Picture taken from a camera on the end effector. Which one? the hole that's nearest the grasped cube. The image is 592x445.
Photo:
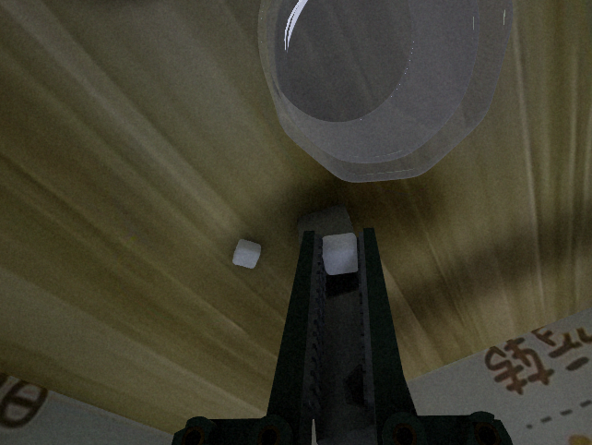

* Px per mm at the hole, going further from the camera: 1.4
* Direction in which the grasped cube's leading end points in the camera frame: [0.12, 0.69, 0.71]
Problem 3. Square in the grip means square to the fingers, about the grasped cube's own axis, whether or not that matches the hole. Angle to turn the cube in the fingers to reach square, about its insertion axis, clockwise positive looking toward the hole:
+6°
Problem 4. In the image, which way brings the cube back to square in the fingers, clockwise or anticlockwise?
clockwise
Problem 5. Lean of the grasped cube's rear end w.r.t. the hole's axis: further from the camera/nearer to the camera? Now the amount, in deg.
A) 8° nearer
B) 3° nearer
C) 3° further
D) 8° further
A
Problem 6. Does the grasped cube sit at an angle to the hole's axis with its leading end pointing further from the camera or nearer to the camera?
Further
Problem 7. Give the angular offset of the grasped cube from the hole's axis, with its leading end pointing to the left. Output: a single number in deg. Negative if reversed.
+6
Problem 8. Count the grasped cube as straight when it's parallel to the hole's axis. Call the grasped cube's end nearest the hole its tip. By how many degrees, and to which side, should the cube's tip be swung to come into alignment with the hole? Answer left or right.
6 degrees, right
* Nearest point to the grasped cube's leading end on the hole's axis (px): (333,264)
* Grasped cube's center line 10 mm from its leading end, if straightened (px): (337,250)
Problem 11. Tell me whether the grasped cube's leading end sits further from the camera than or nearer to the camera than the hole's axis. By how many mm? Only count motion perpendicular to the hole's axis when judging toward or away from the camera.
3 mm nearer
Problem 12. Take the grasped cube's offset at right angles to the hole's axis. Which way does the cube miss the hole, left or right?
right
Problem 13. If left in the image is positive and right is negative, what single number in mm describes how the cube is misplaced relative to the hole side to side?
-4 mm
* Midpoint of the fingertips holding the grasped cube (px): (340,252)
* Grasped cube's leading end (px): (342,265)
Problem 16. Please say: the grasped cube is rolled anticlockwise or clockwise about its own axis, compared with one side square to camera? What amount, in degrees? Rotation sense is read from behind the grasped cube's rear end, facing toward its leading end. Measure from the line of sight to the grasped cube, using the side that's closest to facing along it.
2° clockwise
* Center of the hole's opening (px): (340,282)
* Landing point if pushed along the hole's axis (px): (349,282)
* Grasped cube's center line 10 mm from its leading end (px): (340,251)
